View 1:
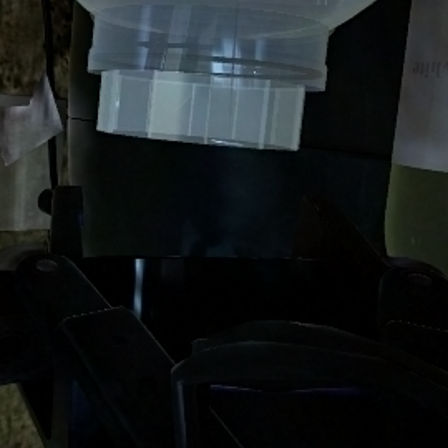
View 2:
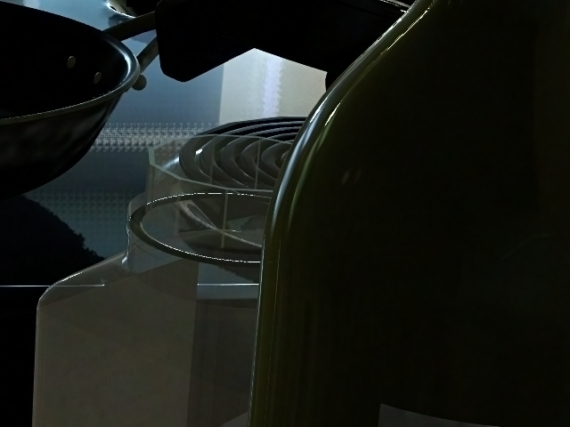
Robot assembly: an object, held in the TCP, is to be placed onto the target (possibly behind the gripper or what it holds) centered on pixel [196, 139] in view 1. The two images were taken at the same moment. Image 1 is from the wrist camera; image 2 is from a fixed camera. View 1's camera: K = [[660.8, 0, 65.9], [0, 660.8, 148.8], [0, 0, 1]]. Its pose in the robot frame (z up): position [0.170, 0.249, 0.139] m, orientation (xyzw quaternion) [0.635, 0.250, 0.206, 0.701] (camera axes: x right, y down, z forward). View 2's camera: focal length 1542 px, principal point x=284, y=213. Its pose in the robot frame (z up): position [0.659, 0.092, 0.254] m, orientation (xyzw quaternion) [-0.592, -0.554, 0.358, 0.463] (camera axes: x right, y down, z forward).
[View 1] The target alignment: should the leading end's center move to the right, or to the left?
left

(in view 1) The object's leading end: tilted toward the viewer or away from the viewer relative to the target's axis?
away

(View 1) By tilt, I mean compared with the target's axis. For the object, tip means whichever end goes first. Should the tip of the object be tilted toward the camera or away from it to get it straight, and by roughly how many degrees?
Toward the camera, 13°

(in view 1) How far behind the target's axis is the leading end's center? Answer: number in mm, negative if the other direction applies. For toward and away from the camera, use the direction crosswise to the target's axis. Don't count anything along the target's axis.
-14

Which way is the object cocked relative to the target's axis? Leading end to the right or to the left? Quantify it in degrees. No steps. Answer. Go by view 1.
left, 7°

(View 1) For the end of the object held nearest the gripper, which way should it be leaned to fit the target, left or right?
left

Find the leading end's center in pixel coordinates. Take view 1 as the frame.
x=200, y=258

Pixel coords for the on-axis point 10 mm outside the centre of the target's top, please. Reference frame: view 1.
x=192, y=179

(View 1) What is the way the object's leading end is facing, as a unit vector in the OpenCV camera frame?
[0.02, -0.98, 0.18]

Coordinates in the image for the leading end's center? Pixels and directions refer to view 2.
x=296, y=52

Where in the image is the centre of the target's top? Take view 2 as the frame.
x=244, y=161

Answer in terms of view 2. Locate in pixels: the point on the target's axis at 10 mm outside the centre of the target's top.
x=247, y=122

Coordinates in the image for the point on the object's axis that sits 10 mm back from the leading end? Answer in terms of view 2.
x=308, y=14

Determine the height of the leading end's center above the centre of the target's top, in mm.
27 mm

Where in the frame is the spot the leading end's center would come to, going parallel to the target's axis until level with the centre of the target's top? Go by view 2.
x=286, y=154

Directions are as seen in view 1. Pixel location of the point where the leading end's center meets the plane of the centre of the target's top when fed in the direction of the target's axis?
x=212, y=142
